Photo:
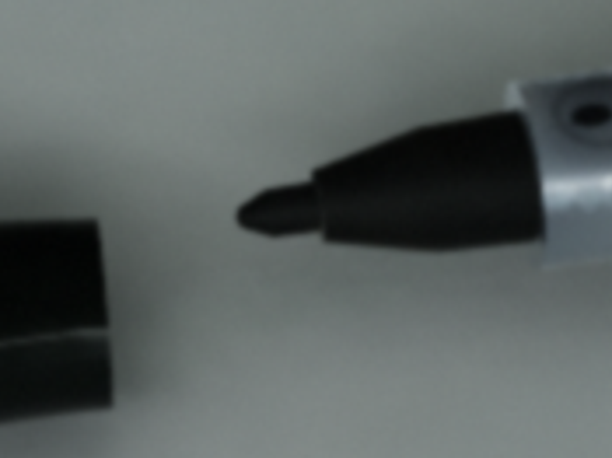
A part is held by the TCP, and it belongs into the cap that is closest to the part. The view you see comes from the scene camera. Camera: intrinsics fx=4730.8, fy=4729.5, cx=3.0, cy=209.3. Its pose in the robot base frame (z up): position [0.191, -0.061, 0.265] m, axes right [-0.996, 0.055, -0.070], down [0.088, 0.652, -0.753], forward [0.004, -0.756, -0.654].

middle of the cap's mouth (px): (104, 313)
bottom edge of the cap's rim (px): (111, 398)
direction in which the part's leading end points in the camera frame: [-0.99, 0.14, -0.06]
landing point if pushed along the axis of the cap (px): (97, 228)

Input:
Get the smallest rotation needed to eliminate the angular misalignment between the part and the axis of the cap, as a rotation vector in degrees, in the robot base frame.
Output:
[0, -1, -5]

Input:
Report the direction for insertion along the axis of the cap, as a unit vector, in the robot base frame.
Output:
[1.00, 0.00, 0.02]

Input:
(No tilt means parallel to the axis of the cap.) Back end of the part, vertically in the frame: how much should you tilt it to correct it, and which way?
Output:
4°, down

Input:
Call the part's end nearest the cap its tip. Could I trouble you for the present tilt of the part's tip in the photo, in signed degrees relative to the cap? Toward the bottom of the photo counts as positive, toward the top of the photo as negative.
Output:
+4°

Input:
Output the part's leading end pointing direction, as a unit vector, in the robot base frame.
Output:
[1.00, 0.09, 0.00]

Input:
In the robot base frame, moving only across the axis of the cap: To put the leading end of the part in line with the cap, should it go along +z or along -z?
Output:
-z
